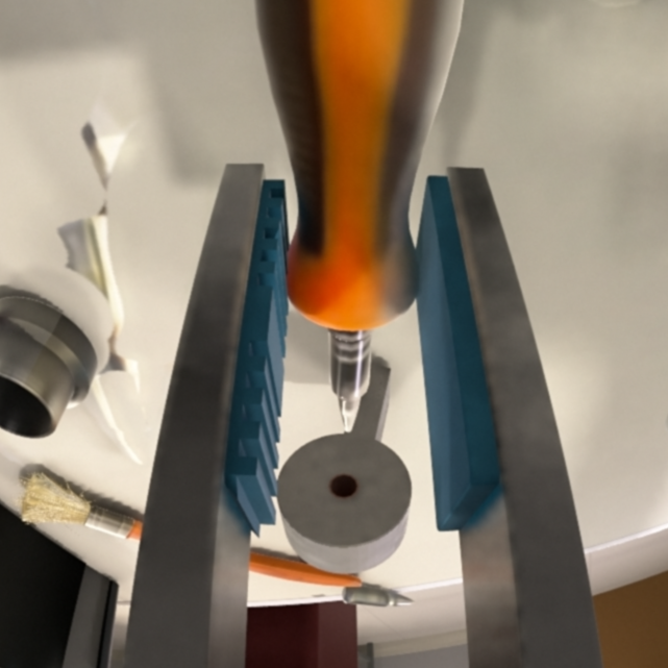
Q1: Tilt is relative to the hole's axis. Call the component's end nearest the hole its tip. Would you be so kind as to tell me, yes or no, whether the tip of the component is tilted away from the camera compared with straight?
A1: Yes
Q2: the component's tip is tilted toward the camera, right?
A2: no
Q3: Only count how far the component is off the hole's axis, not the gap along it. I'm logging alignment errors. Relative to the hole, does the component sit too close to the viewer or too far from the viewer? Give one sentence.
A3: It sits too close to the viewer.
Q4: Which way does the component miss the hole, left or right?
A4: right
